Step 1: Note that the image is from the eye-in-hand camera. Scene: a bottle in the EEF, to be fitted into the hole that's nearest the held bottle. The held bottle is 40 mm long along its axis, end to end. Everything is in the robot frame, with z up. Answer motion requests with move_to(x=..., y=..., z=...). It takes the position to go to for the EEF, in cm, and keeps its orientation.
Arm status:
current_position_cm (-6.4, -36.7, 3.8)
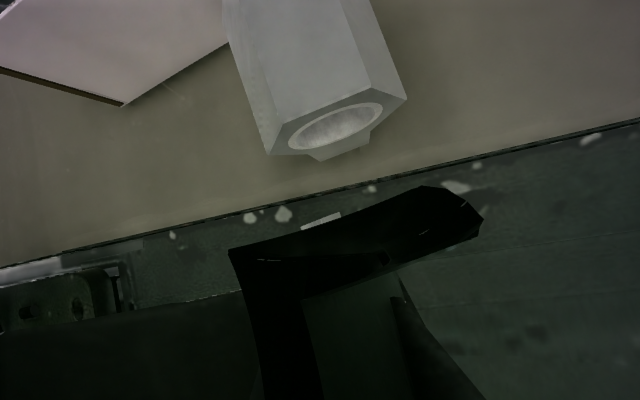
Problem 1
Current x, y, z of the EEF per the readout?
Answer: (-6.4, -36.7, 3.8)
